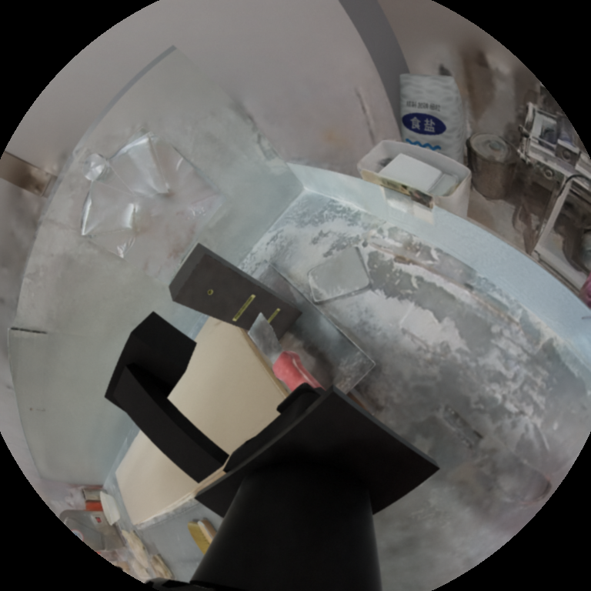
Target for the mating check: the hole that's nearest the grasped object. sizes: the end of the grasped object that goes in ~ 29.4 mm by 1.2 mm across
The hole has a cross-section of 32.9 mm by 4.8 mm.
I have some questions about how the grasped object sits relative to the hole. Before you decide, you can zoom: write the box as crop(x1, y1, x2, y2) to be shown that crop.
crop(220, 290, 350, 420)
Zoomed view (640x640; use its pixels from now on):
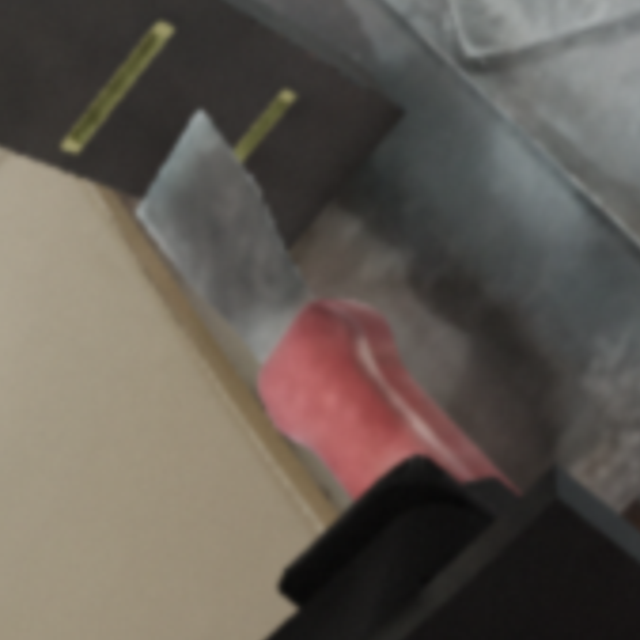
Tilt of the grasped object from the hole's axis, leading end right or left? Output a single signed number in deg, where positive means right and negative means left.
1
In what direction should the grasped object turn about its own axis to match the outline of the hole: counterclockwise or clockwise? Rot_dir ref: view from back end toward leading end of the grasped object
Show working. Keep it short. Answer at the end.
Across its leading end, its midline runs from [137, 211] to [198, 108]
Matched to the hole, that would run from [128, 209] to [207, 111]
So it's rolled about 11° counterclockwise
So: Clockwise
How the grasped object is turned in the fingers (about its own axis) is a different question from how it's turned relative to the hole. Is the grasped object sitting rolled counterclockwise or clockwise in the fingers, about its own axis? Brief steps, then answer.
Across its leading end, its midline runs from [137, 211] to [198, 108]
Square in the fingers, that would run from [128, 209] to [207, 111]
So it's rolled about 11° counterclockwise
So: Counterclockwise
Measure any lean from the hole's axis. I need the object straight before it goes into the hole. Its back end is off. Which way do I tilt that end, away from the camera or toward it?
Away from the camera.
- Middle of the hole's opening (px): [116, 88]
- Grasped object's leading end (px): [167, 161]
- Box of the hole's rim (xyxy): [68, 30, 166, 144]
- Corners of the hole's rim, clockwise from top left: [152, 30], [166, 37], [82, 144], [68, 138]
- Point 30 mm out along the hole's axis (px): [176, 169]
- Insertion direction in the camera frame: [-0.57, -0.54, 0.62]
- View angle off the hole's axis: 45°
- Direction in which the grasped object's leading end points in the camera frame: [-0.56, -0.52, 0.65]
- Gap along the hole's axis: 24.3 mm
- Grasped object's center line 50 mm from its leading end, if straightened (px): [288, 319]
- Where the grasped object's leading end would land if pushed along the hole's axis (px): [120, 96]
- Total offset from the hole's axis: 3.0 mm
